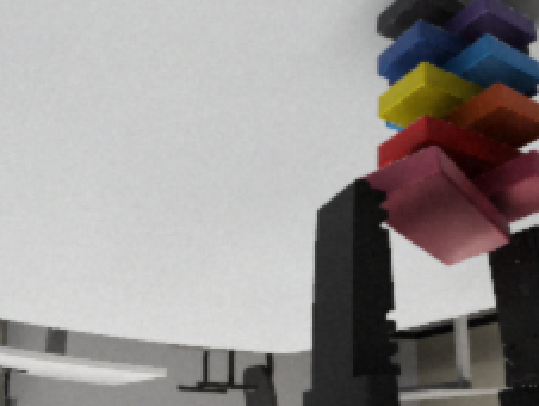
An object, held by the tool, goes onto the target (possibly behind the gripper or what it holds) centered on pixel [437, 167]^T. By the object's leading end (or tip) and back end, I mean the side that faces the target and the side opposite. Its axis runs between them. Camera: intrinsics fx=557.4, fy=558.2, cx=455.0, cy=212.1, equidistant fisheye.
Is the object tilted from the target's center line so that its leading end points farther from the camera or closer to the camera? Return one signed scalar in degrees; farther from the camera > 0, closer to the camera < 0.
+8
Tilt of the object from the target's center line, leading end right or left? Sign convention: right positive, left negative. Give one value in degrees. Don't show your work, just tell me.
-7
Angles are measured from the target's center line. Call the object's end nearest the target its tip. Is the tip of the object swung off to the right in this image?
No.
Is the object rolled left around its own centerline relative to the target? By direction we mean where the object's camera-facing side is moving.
No
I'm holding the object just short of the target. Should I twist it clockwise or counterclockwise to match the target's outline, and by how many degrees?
Counterclockwise, 24 degrees.
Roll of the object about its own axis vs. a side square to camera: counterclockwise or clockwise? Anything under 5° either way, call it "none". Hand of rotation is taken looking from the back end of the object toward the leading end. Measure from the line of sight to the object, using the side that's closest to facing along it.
Counterclockwise
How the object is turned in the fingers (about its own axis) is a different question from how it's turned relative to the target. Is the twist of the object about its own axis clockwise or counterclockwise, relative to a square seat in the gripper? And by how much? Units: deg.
25° clockwise
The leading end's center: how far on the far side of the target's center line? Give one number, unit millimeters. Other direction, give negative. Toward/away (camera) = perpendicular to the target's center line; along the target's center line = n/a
-0.4
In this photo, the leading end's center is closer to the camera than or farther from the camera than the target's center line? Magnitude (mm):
0.4 mm closer
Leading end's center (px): [439, 201]
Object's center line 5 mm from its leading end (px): [443, 220]
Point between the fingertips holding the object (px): [440, 222]
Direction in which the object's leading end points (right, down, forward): [-0.18, -0.86, 0.47]
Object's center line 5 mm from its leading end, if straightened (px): [440, 222]
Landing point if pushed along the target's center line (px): [437, 166]
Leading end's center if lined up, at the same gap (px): [439, 202]
